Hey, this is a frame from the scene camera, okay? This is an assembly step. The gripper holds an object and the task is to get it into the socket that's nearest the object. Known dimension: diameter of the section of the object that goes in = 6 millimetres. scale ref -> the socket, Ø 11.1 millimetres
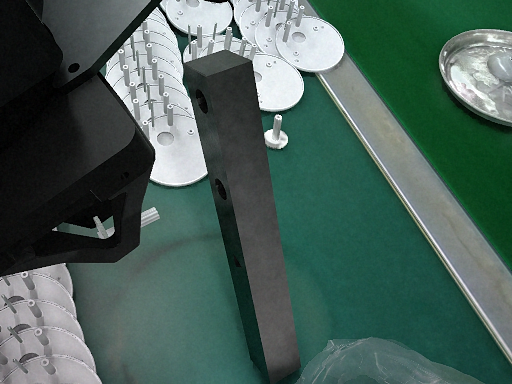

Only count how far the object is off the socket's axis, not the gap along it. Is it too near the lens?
No

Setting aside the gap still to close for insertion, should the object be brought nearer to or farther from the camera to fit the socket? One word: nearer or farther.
nearer

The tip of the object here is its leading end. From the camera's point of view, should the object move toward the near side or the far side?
Toward the near side.

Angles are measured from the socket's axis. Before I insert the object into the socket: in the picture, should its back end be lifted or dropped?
Lifted

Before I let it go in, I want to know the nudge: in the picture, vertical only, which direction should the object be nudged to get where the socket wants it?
Down

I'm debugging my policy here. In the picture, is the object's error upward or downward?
Upward

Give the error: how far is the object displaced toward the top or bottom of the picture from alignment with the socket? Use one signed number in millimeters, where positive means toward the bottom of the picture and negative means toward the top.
-2 mm
